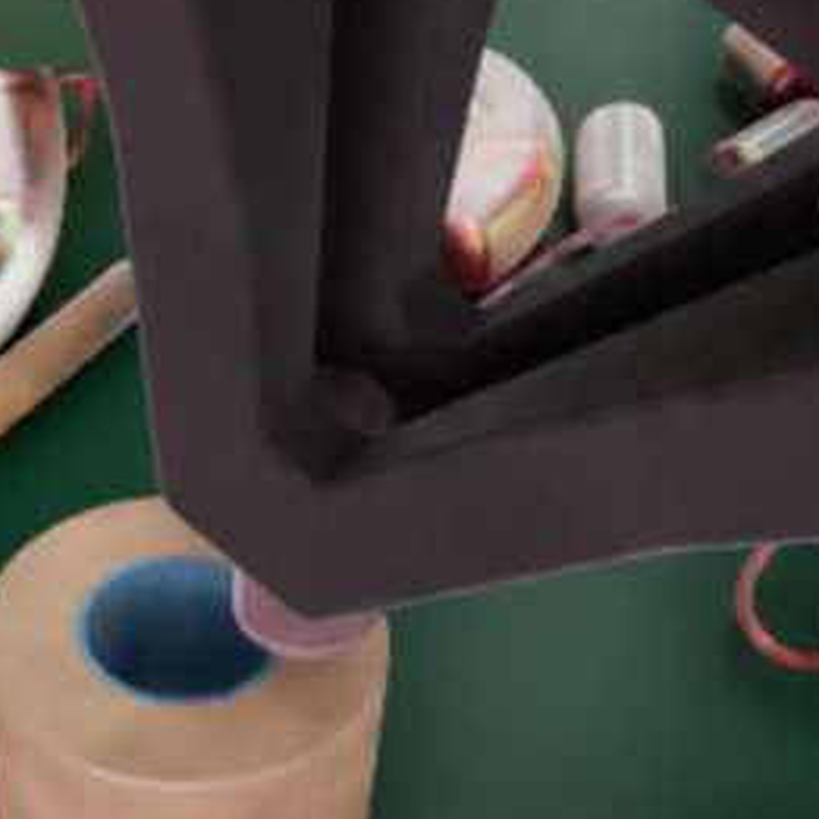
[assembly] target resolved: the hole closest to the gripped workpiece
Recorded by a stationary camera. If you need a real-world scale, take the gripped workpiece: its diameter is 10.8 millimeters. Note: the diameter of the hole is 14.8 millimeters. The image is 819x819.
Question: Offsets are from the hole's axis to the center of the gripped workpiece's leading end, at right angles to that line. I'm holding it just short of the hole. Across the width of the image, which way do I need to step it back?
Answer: To the left.

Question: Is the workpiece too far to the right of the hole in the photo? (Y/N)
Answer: Y

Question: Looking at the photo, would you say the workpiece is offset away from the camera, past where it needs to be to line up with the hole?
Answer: No

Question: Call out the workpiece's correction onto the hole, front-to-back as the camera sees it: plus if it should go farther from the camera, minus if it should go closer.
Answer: +2.5 mm

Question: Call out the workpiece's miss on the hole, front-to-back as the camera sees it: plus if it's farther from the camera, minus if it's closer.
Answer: -2.5 mm
